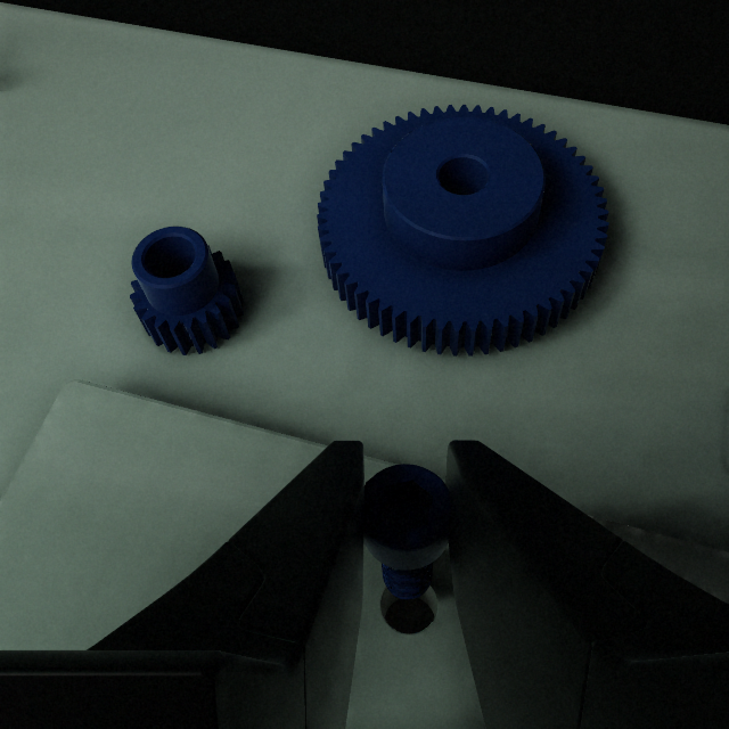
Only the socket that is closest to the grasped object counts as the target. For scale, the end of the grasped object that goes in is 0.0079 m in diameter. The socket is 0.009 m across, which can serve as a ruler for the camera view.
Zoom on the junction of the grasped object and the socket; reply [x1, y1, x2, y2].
[260, 440, 480, 660]
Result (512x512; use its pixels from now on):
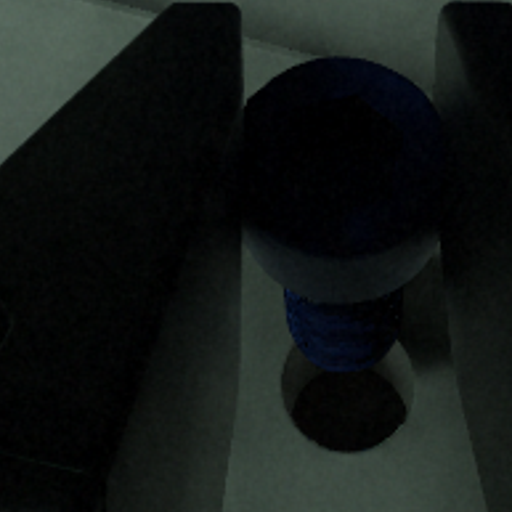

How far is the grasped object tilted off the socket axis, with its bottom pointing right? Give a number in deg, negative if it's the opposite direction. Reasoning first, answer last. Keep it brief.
Bottom at (343, 315)
20 mm back along its center line: (341, 204)
If it were straight, that would be at (340, 227)
The difference has a component of 1.2 px right
At about 16.84 px/mm, that's 1.2 / 16.84 = 0.1 mm
Its top leans asin(0.1 / 20) = 0° that way
Answer: 0

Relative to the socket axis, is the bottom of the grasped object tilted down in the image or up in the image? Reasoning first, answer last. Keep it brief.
Bottom at (343, 315)
20 mm back along its center line: (341, 204)
If it were straight, that would be at (340, 227)
The difference has a component of 22.3 px up in the image
At about 16.39 px/mm, that's 22.3 / 16.39 = 1.4 mm
Its top leans asin(1.4 / 20) = 4° that way, so its bottom points down in the image
Answer: down

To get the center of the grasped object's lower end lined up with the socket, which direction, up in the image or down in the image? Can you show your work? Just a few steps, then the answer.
Bottom at (343, 315), socket at (348, 383)
Gap along the axis ≈ 4.0 mm
Pushed straight in, it lands at (344, 329)
Its miss has a component of 53.6 px up in the image
Scale that way ≈ 14.46 px/mm
Offset = 53.6 / 14.46 = 3.7 mm
Answer: down
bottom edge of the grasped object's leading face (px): (345, 373)
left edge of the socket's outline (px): (282, 384)
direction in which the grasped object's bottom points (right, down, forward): [0.05, 0.55, 0.84]
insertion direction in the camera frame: [0.06, 0.49, 0.87]
